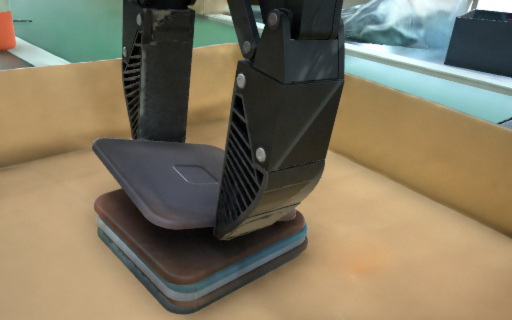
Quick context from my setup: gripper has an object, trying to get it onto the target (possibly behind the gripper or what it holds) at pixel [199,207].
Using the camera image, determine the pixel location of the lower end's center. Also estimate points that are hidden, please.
[194, 180]

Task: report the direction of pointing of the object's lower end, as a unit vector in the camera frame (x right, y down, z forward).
[-0.31, 0.90, 0.31]

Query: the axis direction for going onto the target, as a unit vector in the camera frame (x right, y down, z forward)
[-0.08, 0.90, 0.43]

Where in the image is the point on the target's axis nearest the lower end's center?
[200, 184]

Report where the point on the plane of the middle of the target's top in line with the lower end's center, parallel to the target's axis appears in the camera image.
[193, 202]

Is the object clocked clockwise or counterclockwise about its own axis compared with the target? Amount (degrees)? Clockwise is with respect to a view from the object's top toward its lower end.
clockwise, 5.9°

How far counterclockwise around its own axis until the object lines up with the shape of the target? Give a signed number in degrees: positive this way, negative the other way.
5.9

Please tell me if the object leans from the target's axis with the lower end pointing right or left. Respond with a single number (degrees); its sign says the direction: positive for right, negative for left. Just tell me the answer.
-14.4

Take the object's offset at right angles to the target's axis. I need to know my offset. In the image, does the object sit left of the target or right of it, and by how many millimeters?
Left of it, 2.9 mm

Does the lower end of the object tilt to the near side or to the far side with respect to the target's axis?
near side

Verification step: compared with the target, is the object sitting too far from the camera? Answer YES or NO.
YES

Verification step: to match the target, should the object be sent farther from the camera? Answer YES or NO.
NO
